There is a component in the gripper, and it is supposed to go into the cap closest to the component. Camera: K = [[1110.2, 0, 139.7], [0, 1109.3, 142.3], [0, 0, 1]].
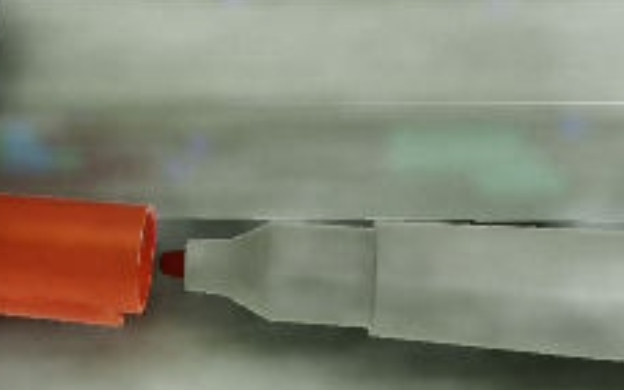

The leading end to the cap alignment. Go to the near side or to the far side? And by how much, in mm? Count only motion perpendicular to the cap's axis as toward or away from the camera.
Hard to tell from this view: somewhere between 3 mm to the near side and 10 mm to the far side. I'd look again from closer, or from another side.
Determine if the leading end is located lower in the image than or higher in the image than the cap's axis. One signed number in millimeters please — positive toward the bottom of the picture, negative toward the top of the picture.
0
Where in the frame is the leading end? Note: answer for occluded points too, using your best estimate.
(158, 262)
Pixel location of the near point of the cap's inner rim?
(139, 257)
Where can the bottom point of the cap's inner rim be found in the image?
(141, 307)
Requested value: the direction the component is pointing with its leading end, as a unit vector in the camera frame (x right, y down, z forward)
[-0.99, -0.06, 0.15]
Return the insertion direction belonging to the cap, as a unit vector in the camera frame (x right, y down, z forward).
[-0.99, -0.08, 0.15]
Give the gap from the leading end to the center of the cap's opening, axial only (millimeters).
2 mm
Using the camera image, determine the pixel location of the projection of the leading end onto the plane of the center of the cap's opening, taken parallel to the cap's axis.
(143, 261)
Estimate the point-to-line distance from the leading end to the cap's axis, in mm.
2 mm
